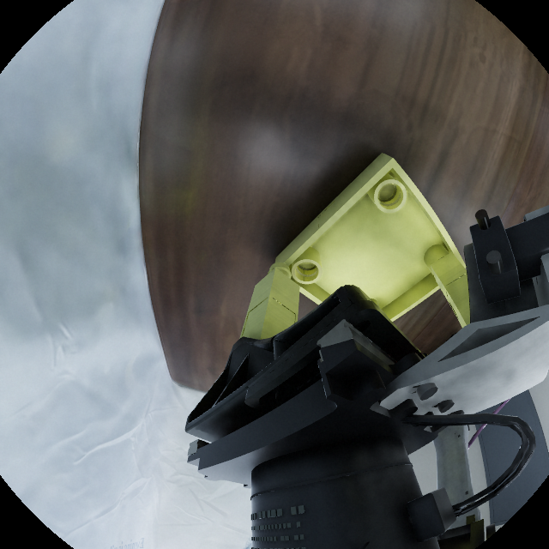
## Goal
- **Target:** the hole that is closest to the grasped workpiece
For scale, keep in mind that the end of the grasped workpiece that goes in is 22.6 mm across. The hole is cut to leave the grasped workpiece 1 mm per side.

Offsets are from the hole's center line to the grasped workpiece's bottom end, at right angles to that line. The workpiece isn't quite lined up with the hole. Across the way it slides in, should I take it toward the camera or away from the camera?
away

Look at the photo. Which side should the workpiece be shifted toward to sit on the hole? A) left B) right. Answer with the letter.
B

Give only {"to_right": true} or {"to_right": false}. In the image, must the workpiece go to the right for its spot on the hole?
{"to_right": true}

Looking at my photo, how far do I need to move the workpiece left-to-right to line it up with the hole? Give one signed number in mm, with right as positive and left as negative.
+27.5 mm
